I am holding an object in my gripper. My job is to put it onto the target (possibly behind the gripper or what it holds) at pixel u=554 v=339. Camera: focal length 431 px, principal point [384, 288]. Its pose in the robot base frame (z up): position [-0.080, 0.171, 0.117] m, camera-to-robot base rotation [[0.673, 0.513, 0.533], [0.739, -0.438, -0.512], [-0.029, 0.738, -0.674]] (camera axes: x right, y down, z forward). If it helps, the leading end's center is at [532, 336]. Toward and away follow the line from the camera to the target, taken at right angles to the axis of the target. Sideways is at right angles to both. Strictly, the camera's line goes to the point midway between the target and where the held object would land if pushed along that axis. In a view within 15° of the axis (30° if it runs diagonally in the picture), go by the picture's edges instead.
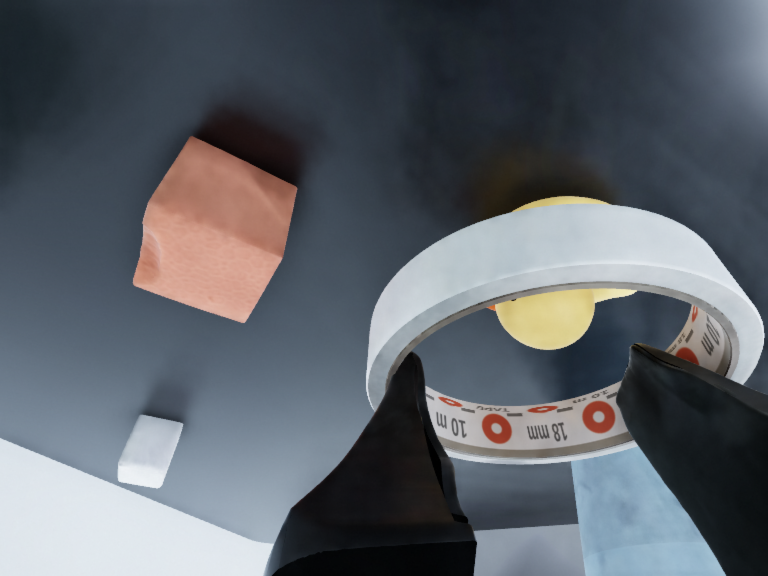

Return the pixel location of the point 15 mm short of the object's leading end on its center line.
[544, 384]
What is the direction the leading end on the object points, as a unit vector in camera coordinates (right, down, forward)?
[0.03, -0.72, 0.69]
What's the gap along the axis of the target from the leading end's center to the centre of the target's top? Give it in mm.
2 mm
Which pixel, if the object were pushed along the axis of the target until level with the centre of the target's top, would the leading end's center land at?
[530, 329]
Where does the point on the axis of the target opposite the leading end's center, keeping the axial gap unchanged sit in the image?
[556, 346]
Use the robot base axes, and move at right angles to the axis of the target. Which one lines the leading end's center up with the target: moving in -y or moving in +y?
+y
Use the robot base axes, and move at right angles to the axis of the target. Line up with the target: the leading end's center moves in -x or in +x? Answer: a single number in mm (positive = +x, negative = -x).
9
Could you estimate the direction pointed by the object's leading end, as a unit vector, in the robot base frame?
[0.02, -0.01, -1.00]
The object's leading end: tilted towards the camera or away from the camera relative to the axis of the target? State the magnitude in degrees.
Away, 1 degree
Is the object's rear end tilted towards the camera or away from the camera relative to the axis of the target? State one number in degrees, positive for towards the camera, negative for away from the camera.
1
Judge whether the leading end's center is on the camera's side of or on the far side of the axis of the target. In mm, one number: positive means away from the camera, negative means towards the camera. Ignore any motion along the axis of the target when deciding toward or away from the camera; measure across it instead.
-7
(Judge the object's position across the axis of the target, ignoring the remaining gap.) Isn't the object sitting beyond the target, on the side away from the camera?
No
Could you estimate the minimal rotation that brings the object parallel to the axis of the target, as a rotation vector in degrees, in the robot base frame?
[1, 1, 0]
